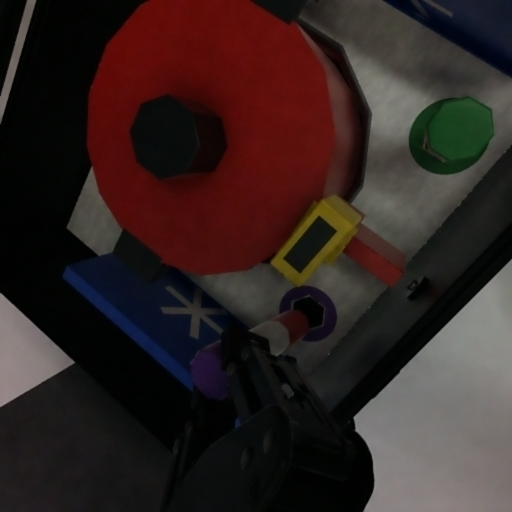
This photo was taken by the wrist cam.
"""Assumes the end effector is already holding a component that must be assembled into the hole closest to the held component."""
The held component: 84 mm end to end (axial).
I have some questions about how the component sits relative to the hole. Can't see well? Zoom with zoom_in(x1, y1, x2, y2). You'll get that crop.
zoom_in(260, 270, 370, 380)
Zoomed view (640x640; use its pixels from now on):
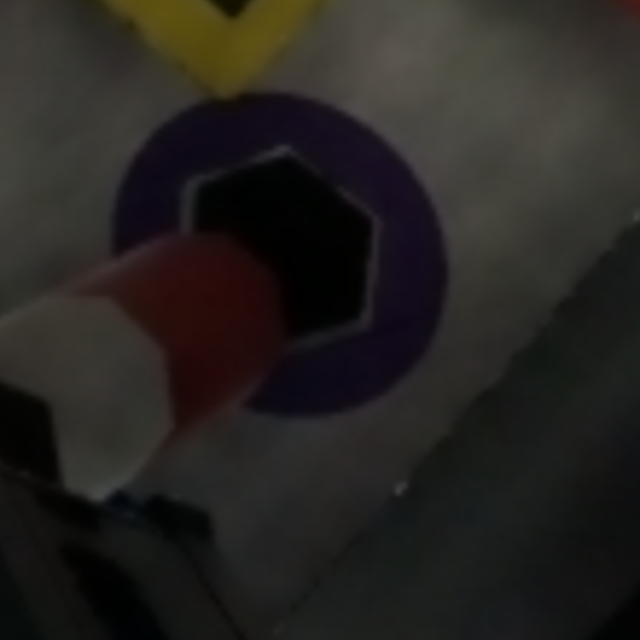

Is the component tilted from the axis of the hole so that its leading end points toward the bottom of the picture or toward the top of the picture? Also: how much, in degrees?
5 degrees down

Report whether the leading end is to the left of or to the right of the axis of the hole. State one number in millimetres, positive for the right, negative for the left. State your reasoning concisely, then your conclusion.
Leading end at (246, 292), hole at (275, 257)
Gap along the axis ≈ 2.1 mm
Pushed straight in, it lands at (252, 283)
Its miss has a component of 21.9 px to the left
Scale that way ≈ 10.24 px/mm
Offset = 21.9 / 10.24 = 2.1 mm
Answer: -2.1

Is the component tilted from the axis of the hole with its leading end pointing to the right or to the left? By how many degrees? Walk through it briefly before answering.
Leading end at (246, 292)
30 mm back along its center line: (98, 380)
If it were straight, that would be at (151, 422)
The difference has a component of 57.1 px to the left
At about 11.45 px/mm, that's 57.1 / 11.45 = 5.0 mm
Its rear end leans asin(5.0 / 30) = 10° that way, so its leading end points to the right
Answer: 10 degrees right

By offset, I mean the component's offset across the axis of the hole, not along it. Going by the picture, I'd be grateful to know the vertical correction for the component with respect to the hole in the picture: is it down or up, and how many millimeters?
Up, 3.1 mm

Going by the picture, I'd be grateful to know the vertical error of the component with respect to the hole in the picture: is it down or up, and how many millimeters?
Down, 3.1 mm

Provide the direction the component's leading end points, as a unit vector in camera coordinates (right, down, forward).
[0.52, -0.11, 0.85]
